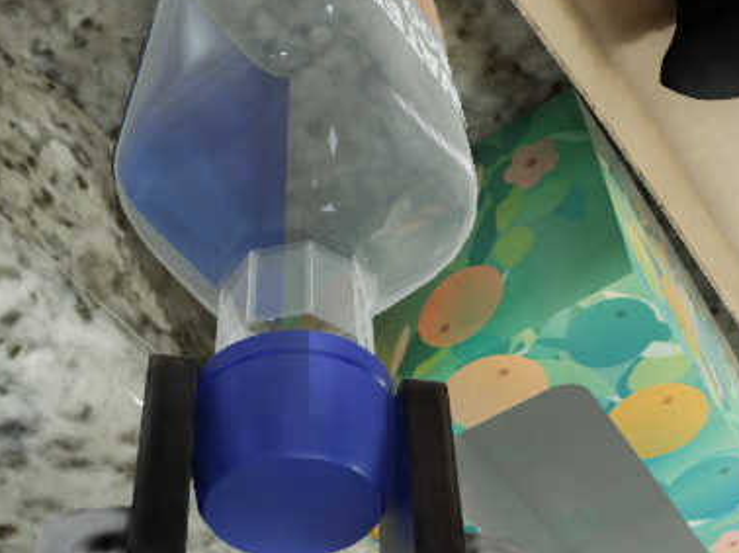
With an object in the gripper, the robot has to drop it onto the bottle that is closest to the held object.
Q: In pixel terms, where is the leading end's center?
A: (292, 398)
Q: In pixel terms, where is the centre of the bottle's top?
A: (295, 368)
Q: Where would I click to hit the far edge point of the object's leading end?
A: (291, 461)
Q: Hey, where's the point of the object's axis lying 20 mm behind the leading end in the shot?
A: (293, 503)
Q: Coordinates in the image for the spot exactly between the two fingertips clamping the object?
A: (292, 412)
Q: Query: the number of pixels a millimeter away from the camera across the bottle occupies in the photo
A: 4.6
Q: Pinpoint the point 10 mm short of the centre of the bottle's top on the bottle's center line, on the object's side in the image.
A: (295, 413)
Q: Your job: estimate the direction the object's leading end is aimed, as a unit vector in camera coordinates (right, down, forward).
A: [0.01, -0.68, 0.73]
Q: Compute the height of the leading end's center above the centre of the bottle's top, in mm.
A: 6.9 mm
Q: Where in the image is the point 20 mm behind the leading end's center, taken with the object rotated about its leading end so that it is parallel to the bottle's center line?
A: (290, 498)
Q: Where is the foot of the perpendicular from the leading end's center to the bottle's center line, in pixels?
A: (295, 398)
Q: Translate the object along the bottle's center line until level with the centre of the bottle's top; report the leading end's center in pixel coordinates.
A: (292, 367)
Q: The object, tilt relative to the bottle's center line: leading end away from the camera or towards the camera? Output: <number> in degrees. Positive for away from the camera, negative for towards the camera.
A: -3
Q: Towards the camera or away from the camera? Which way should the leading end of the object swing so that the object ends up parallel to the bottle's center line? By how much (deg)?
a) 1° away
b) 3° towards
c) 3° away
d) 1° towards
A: c
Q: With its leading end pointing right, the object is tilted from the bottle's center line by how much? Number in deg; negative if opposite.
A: -1
